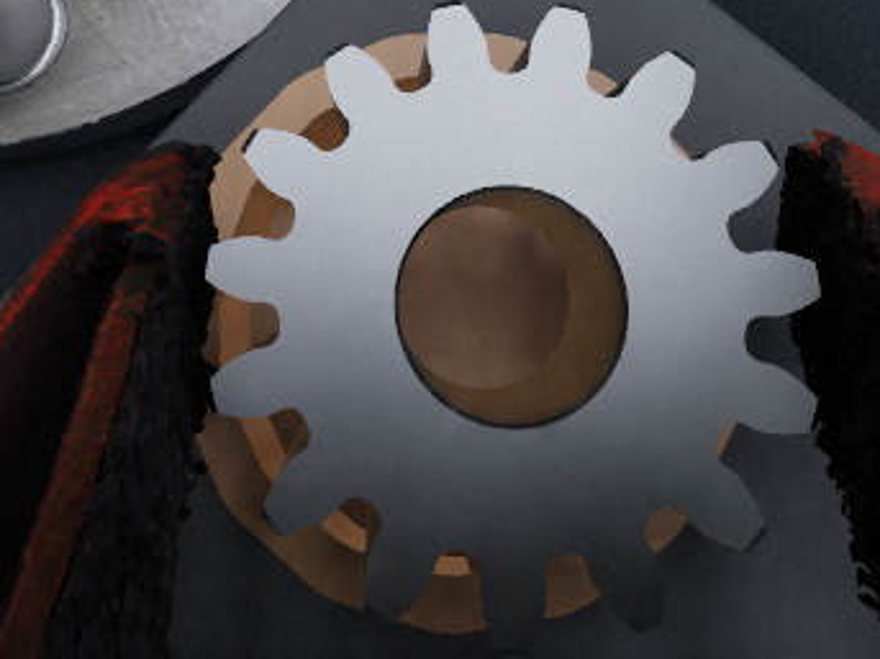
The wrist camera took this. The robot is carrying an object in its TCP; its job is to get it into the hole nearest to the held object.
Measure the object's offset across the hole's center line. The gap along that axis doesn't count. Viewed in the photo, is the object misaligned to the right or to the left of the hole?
Right
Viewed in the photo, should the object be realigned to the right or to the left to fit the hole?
Left
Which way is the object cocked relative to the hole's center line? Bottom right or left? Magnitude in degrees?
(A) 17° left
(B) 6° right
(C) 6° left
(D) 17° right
C
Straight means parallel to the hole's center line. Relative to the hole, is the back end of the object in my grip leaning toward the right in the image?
Yes
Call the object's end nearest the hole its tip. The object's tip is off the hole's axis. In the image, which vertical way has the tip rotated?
Up
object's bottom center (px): [480, 295]
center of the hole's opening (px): [450, 306]
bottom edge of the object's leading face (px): [488, 565]
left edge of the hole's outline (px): [215, 309]
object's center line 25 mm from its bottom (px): [510, 304]
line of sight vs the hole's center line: 5°
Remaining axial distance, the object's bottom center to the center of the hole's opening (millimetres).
Can't tell exactly from nearly end-on: about 6 to 20 mm. A side view would settle it.
